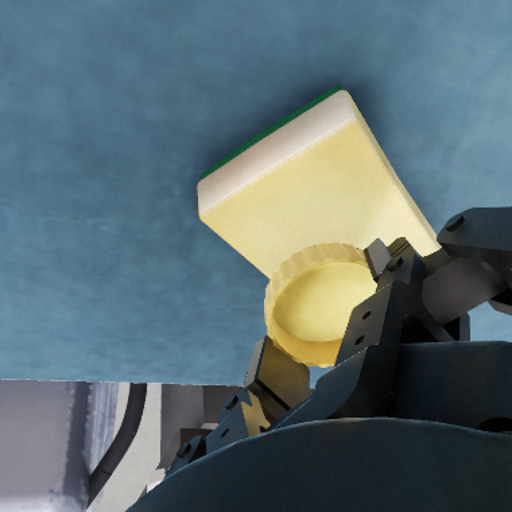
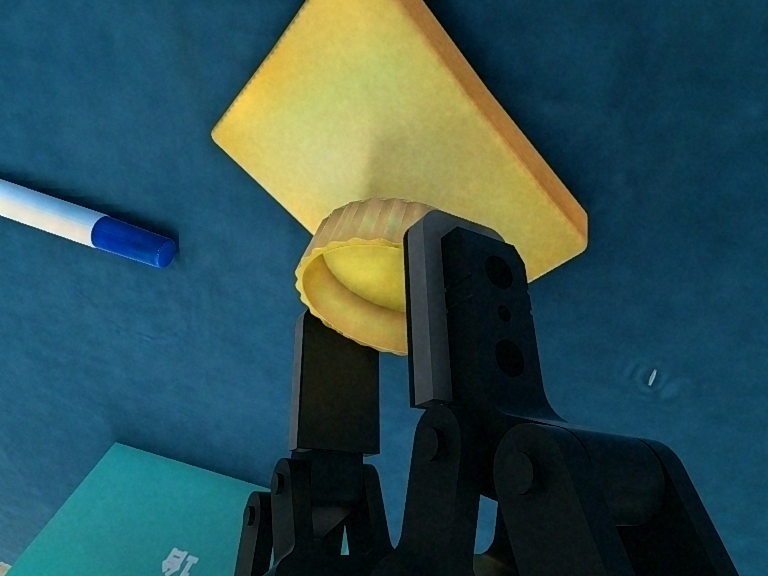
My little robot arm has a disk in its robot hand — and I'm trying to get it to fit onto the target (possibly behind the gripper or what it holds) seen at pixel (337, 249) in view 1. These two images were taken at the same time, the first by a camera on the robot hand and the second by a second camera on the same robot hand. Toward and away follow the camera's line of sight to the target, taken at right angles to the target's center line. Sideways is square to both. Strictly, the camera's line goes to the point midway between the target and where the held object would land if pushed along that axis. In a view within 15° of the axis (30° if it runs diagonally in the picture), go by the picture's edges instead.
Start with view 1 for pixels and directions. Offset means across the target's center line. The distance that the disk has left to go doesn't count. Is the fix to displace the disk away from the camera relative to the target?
Yes
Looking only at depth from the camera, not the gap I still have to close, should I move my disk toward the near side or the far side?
Toward the far side.
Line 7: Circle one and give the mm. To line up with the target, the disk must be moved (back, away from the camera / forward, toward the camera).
Back, away from the camera, 9.6 mm
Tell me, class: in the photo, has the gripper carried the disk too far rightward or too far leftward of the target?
It has carried it too far leftward.
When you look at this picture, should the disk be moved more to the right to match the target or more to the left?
right
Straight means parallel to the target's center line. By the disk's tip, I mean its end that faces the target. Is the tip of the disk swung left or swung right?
It's swung left.
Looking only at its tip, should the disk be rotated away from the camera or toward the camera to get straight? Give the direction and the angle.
Toward the camera, 18°
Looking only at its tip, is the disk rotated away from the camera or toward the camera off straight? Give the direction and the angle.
Away from the camera, 18°
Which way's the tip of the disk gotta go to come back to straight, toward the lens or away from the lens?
Toward
